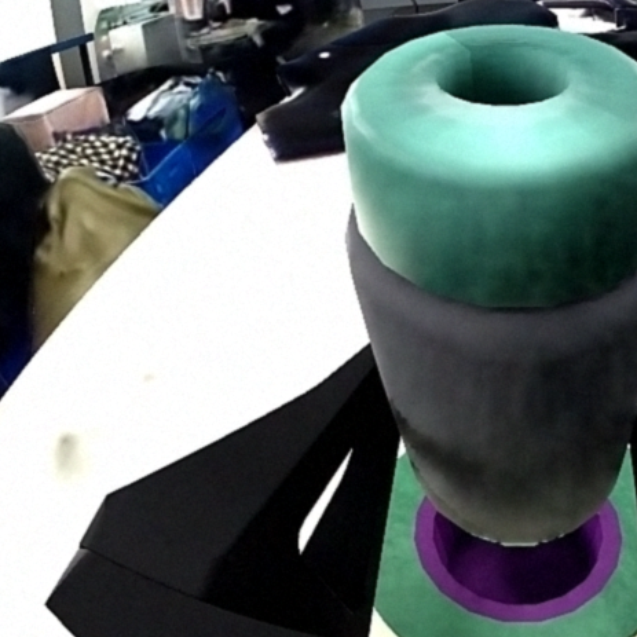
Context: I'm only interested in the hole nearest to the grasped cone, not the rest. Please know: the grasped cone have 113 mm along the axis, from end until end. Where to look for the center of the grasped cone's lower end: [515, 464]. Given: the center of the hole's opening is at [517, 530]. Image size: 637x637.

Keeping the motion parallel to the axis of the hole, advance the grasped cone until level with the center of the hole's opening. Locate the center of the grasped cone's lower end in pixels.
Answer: [517, 516]
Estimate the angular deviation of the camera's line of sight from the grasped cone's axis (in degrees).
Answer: 21°
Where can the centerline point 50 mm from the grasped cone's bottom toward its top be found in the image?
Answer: [514, 372]
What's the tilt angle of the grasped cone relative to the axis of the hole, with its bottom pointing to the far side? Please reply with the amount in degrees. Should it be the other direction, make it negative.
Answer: 11
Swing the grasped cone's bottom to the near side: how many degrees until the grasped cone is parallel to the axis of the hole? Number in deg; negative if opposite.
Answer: 11
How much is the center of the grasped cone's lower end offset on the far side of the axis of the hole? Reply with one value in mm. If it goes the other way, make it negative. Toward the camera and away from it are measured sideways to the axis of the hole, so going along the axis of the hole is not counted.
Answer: 5.3
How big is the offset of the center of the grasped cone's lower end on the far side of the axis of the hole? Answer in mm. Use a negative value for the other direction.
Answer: 5.3
